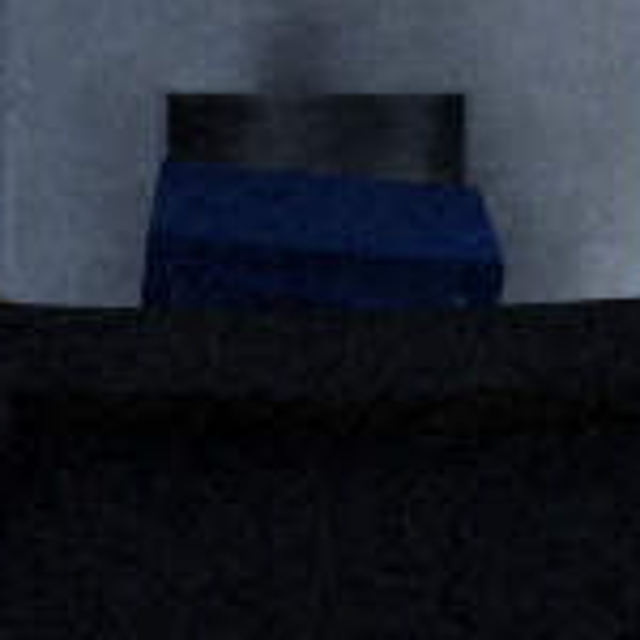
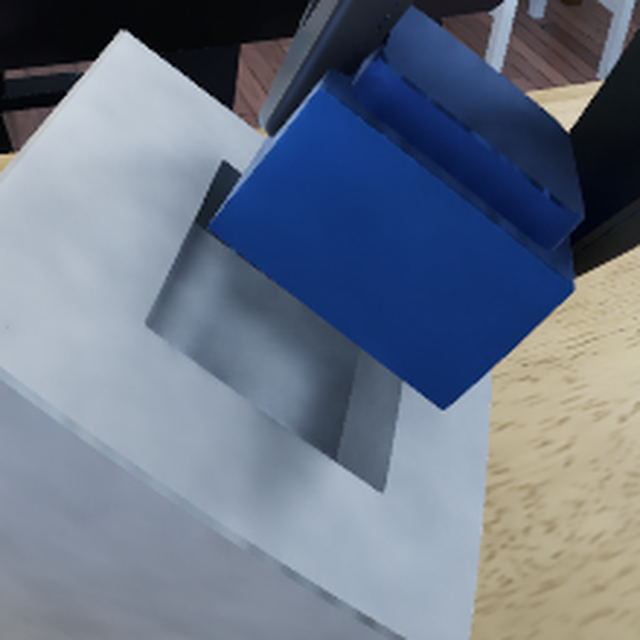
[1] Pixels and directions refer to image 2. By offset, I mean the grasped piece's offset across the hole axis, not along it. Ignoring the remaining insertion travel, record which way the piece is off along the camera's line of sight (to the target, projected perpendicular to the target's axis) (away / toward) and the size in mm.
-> Away, 5.4 mm

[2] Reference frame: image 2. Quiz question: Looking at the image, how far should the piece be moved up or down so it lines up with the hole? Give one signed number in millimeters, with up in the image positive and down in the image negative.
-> -1.4 mm

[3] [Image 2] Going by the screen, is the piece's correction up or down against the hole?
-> The correction is down on the screen.

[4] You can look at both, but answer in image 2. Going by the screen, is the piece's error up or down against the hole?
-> The error is up on the screen.

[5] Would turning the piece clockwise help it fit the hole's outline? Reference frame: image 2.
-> No.

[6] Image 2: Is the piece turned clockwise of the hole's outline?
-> Yes.

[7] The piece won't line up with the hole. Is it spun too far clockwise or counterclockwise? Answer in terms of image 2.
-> It's spun 6.8° too far clockwise.

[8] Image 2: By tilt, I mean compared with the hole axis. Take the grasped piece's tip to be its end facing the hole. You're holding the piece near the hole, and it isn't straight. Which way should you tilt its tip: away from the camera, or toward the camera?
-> away

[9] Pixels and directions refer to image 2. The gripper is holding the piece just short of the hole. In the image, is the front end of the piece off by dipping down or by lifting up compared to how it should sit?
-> down

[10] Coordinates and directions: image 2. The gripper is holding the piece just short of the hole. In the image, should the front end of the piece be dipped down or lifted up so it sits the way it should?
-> up
